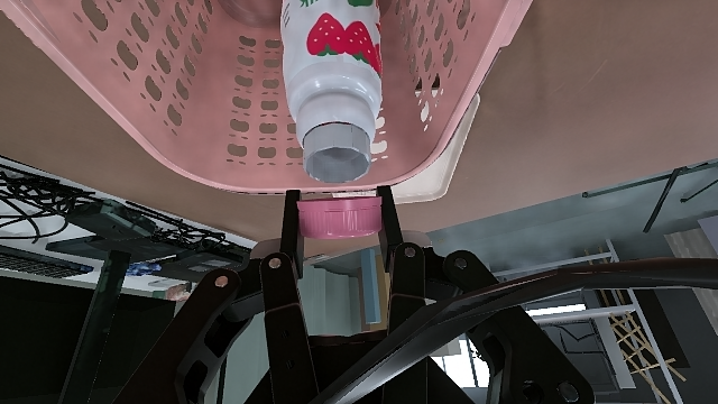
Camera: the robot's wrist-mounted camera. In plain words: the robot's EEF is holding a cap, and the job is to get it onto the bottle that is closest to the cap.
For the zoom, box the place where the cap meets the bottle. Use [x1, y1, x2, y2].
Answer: [270, 130, 420, 280]
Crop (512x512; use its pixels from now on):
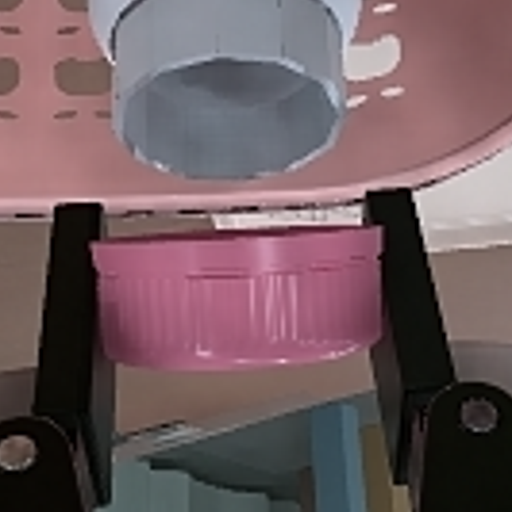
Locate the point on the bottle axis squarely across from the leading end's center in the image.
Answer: x=235, y=233
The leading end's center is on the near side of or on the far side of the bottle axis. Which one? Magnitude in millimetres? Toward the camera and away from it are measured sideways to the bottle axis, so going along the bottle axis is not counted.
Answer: near side, 0.2 mm
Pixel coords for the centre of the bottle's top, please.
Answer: x=230, y=124
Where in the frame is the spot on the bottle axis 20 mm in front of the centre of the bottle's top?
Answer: x=236, y=245
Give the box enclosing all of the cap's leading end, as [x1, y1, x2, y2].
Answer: [91, 224, 380, 243]
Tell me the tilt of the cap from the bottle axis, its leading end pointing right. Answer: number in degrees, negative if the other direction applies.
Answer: -0.6
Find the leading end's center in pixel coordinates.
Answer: x=237, y=233
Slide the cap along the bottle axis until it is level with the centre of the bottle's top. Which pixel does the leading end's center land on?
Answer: x=232, y=123
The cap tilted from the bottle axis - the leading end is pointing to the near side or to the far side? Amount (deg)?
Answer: near side, 29.1°
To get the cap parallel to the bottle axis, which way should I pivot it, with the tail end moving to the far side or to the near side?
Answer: near side
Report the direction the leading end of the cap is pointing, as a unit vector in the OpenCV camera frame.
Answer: [-0.05, -1.00, -0.05]
